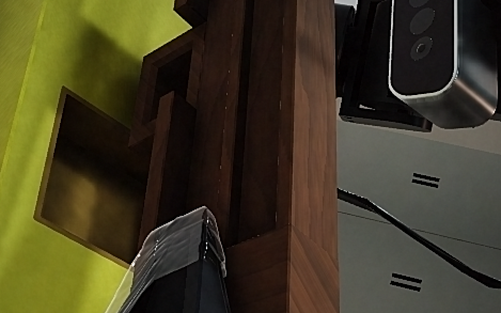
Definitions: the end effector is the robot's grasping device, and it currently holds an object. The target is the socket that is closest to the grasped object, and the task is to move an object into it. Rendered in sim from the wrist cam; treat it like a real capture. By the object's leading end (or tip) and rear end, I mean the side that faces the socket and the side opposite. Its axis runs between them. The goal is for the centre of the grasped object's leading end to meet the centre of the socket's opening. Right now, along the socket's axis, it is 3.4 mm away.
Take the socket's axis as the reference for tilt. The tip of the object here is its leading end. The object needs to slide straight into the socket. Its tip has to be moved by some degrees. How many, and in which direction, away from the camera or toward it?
3 degrees, away from the camera.
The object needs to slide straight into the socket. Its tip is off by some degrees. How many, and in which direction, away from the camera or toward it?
3 degrees, toward the camera.
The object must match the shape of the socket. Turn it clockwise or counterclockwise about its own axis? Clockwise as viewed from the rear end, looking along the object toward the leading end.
Counterclockwise
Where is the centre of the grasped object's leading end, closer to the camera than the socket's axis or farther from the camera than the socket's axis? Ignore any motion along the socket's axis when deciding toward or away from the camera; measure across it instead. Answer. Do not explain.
Farther
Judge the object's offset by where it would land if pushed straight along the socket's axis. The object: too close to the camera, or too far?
Too far
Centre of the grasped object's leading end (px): (182,138)
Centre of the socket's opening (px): (118,190)
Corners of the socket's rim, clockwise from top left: (66,93), (181,168), (168,285), (40,216)
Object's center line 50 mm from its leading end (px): (363,46)
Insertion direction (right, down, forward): [-0.73, 0.35, 0.59]
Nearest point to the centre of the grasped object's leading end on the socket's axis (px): (128,184)
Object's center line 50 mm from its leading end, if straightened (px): (357,46)
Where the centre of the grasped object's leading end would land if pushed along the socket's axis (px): (172,143)
